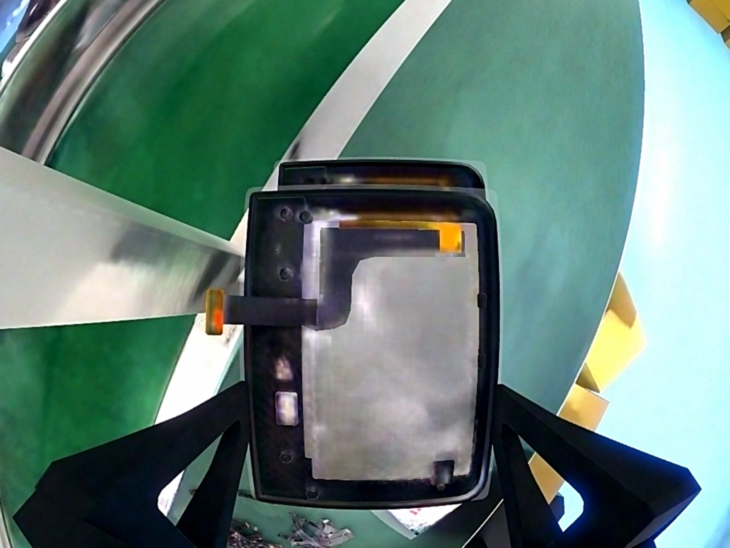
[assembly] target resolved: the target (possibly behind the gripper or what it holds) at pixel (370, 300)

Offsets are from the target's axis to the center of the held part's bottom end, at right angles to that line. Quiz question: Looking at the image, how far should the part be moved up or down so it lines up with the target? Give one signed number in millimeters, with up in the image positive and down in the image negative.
+21 mm
